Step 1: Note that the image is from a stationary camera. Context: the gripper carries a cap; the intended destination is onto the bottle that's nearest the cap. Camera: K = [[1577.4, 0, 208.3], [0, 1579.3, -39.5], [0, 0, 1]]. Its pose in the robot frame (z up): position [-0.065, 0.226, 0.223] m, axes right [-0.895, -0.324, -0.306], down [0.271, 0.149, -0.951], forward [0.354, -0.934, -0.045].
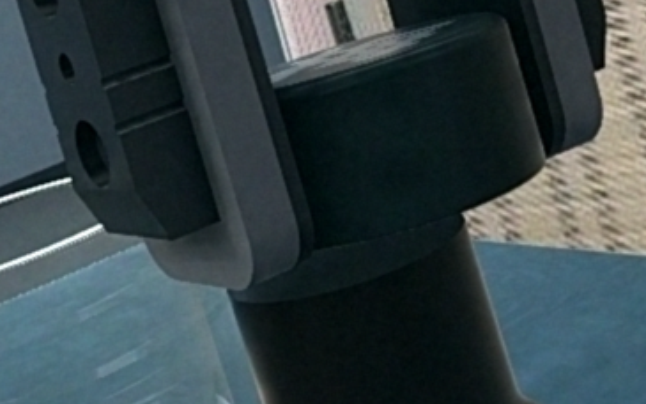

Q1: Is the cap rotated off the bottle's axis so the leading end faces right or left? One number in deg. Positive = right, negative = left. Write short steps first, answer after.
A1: Leading end at (396, 201)
10 mm back along its center line: (367, 102)
If it were straight, that would be at (365, 103)
The difference has a component of 2.0 px right
At about 10.36 px/mm, that's 2.0 / 10.36 = 0.2 mm
Its upper end leans asin(0.2 / 10) = 1° that way, so its leading end points left
Answer: -1

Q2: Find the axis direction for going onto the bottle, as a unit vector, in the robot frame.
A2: [0.00, 0.00, -1.00]

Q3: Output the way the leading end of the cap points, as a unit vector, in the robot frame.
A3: [0.01, 0.04, -1.00]

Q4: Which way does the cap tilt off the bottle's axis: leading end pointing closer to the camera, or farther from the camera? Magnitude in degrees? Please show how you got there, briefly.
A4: Leading end at (396, 201)
10 mm back along its center line: (367, 102)
If it were straight, that would be at (365, 103)
The difference has a component of 0.6 px farther from the camera
At about 1.68 px/mm, that's 0.6 / 1.68 = 0.4 mm
Its upper end leans asin(0.4 / 10) = 2° that way, so its leading end points closer to the camera
Answer: Closer, 2°

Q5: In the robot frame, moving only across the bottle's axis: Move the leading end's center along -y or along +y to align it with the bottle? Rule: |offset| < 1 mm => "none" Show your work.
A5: Move right ≈ -6.3 mm, along [-0.95, -0.31, 0.00]
Move farther from the camera ≈ -1.0 mm, along [0.31, -0.95, 0.00]
y: -6.3 × -0.31 + -1.0 × -0.95 = 2.9 mm
Answer: +y

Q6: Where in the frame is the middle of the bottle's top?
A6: (344, 252)

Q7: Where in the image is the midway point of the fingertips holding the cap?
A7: (364, 140)

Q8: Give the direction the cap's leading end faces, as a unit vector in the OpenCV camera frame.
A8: [0.29, 0.96, 0.01]

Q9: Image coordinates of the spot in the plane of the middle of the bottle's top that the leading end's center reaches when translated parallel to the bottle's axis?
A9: (406, 231)
